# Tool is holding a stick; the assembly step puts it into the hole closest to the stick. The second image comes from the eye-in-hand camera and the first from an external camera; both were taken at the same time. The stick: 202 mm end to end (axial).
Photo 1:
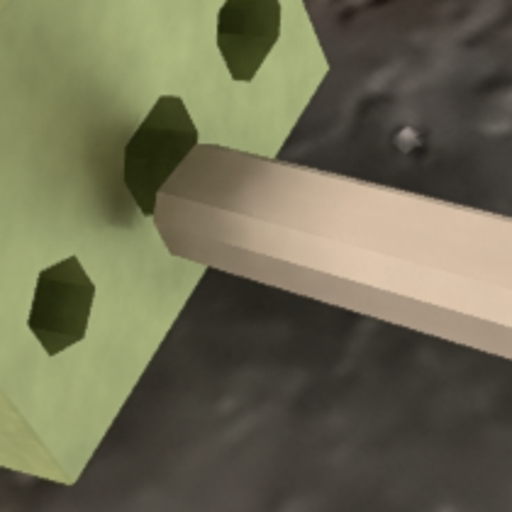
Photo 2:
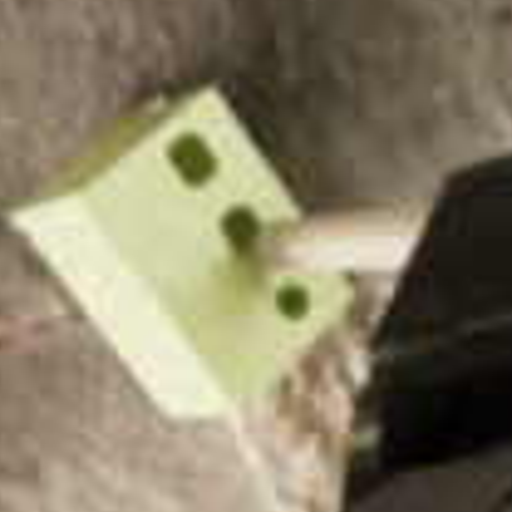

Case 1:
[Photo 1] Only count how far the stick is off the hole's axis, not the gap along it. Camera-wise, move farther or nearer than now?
Farther
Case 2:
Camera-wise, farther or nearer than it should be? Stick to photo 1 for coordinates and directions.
Nearer
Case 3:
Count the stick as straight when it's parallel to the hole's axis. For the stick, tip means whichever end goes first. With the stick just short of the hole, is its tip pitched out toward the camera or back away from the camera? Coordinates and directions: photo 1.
Back away from the camera
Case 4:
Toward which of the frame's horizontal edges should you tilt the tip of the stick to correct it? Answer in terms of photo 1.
Toward the bottom edge
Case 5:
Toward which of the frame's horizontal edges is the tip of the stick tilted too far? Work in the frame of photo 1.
Toward the top edge
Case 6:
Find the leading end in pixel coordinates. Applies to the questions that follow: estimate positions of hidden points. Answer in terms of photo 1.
(192, 199)
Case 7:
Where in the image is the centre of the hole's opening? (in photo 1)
(162, 155)
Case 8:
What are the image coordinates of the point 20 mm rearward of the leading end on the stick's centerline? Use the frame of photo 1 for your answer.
(369, 248)
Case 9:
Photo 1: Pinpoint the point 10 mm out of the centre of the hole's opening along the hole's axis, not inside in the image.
(247, 166)
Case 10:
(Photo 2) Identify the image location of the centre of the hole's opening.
(243, 231)
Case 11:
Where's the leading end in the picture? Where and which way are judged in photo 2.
(272, 246)
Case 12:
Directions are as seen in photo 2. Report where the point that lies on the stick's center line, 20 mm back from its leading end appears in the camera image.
(334, 242)
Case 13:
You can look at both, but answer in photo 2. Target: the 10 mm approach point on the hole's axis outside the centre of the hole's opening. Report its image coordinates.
(269, 225)
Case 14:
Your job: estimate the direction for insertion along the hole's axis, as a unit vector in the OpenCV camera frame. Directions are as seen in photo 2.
[-0.65, 0.12, 0.75]
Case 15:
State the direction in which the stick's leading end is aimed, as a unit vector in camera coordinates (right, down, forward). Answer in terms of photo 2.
[-0.72, 0.05, 0.70]
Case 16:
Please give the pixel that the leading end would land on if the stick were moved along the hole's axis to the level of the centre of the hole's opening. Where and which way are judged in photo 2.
(255, 250)
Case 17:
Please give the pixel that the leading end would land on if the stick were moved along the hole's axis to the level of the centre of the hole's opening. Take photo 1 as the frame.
(137, 191)
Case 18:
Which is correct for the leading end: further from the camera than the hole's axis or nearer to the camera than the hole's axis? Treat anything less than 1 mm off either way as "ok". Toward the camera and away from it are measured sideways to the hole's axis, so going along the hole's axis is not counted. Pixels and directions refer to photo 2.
further
